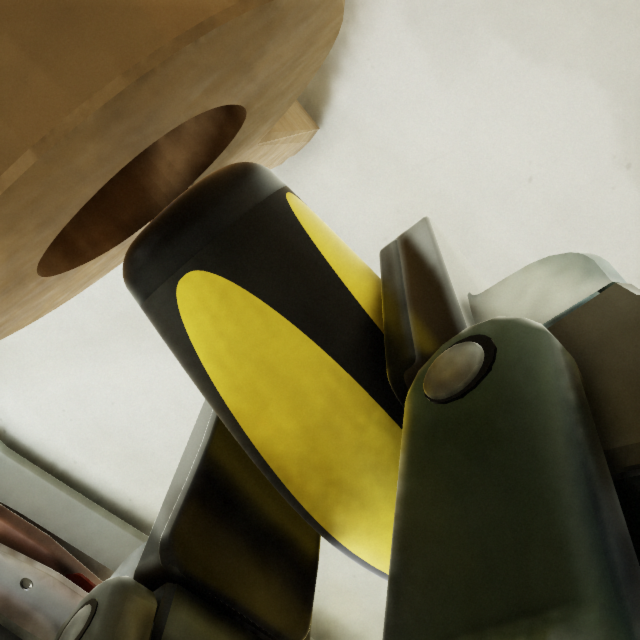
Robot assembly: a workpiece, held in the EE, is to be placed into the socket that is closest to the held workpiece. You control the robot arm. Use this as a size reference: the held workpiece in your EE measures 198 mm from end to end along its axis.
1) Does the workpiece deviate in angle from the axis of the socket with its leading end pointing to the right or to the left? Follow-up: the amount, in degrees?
Right, 1°
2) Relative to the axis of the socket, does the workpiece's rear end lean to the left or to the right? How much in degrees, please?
Left, 1°
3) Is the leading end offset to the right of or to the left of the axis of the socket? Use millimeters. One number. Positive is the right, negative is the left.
+1.9
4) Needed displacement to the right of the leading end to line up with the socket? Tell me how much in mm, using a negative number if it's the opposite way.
-1.9
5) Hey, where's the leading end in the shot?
(177, 201)
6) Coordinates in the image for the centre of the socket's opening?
(148, 192)
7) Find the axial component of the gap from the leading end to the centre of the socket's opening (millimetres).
1.6 mm
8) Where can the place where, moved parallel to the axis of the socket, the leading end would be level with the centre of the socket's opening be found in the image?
(168, 191)
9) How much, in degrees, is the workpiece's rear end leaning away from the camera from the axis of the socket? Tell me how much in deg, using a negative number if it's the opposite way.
+1
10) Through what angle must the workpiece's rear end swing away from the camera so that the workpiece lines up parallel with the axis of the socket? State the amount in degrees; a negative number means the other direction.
-1
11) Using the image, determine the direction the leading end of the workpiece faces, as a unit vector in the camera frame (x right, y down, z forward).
[-0.64, -0.76, -0.15]
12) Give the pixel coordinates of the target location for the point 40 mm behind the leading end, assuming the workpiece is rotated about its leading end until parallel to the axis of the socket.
(377, 429)
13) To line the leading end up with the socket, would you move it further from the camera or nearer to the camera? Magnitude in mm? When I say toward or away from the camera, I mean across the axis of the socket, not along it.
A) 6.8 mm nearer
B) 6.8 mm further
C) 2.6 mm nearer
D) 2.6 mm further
A
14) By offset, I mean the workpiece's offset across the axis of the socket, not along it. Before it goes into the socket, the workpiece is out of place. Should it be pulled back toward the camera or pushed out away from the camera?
Pulled back
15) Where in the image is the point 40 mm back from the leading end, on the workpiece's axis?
(373, 430)
